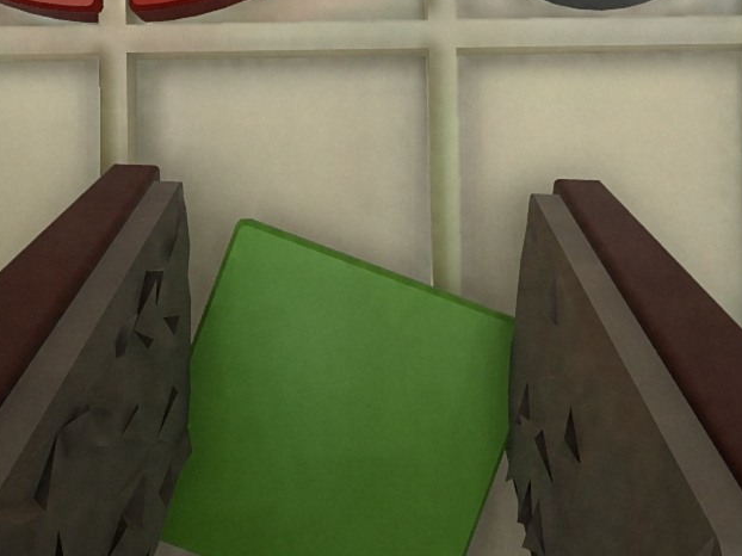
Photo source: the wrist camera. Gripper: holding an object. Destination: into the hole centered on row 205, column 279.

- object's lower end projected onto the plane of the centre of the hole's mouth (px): (337, 413)
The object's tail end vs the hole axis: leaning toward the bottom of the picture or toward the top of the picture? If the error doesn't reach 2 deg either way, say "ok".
ok
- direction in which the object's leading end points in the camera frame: [0.00, 0.01, 1.00]
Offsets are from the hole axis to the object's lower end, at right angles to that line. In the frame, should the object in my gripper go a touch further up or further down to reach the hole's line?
up
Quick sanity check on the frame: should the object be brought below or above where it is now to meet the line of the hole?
Above
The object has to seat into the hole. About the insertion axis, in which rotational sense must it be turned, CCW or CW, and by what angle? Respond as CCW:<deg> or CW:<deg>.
CCW:21
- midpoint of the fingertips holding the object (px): (351, 316)
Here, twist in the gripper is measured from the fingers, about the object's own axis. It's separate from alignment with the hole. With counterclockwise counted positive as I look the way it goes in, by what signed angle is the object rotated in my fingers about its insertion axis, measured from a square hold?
-19°
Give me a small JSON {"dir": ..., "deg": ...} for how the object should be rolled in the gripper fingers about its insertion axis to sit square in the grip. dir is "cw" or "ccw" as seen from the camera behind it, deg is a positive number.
{"dir": "ccw", "deg": 19}
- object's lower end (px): (337, 417)
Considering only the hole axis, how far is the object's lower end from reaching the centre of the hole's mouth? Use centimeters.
Hard to tell from nearly end-on: about 0.00 to 1.00 cm. A side view would settle it.
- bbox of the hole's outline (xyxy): [125, 46, 435, 365]
